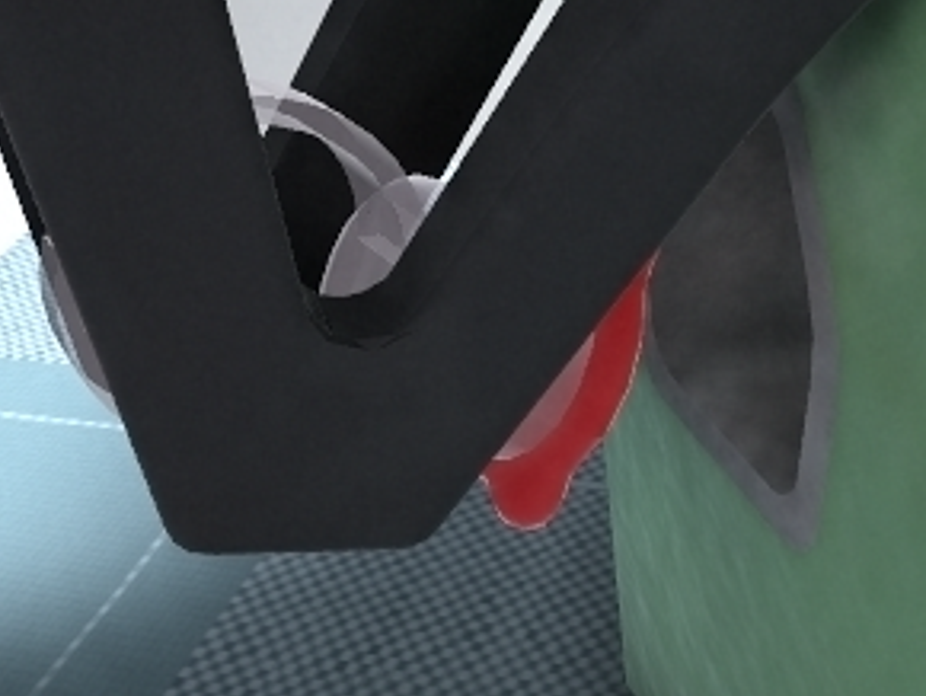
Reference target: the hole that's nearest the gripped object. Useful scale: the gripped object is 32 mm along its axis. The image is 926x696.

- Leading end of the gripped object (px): [553, 336]
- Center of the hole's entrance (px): [718, 272]
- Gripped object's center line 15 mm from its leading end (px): [350, 290]
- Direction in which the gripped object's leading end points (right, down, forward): [0.76, 0.19, 0.62]
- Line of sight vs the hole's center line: 66.6°
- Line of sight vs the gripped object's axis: 54.0°
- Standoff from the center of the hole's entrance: 13 mm
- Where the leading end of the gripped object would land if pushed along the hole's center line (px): [728, 295]
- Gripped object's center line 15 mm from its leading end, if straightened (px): [324, 389]

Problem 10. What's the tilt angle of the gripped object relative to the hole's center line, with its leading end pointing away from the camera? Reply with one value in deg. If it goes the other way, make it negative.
22.3

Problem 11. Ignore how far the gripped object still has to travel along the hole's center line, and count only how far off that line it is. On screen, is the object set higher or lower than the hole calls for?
lower

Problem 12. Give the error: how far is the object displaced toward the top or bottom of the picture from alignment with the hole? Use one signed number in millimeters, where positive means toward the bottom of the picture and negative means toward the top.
+2 mm

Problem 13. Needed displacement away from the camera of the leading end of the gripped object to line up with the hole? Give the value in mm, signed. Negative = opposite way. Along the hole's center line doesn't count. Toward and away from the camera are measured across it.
1

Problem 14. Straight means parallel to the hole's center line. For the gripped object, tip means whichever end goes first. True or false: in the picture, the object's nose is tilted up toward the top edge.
False

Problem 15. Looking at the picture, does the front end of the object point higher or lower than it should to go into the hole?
lower
